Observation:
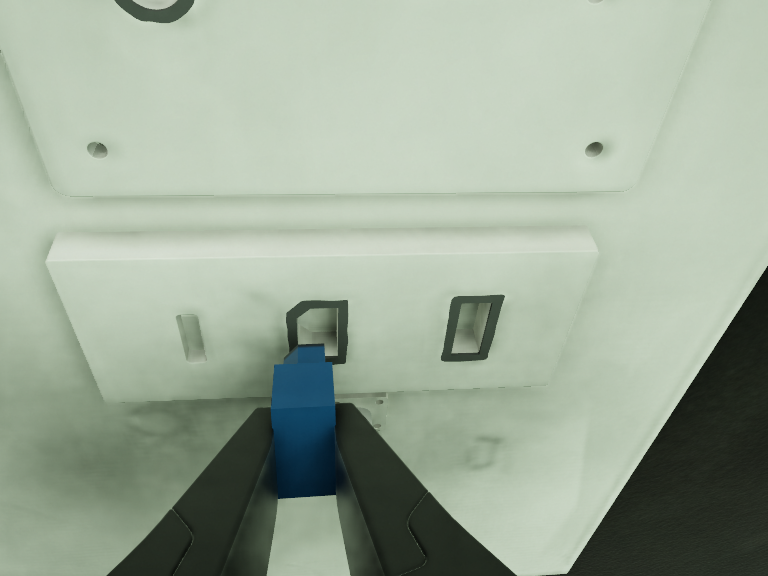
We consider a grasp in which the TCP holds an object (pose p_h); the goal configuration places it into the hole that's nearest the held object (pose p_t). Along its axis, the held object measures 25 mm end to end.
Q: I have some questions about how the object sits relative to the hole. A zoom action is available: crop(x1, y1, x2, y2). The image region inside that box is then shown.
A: crop(180, 240, 470, 530)
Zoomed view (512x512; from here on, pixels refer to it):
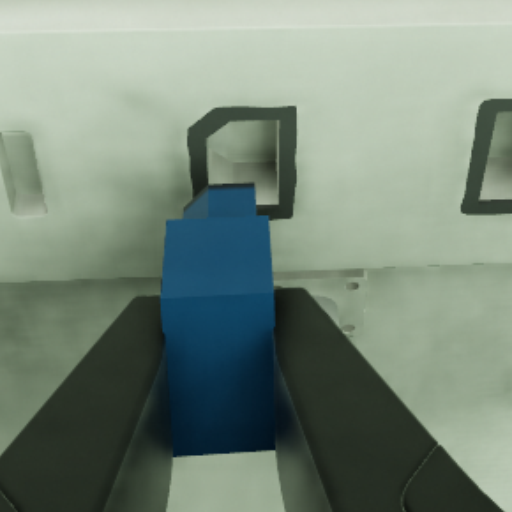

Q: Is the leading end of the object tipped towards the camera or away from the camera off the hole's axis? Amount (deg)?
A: Away, 20°

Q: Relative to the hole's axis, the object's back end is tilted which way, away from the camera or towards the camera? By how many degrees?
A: Towards, 20°
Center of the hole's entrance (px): (243, 167)
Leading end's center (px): (221, 244)
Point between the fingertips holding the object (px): (230, 311)
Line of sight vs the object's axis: 33°
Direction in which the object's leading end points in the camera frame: [-0.11, -0.43, 0.90]
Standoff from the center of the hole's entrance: 12.9 mm
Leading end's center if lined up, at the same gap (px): (245, 245)
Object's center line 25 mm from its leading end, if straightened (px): (222, 428)
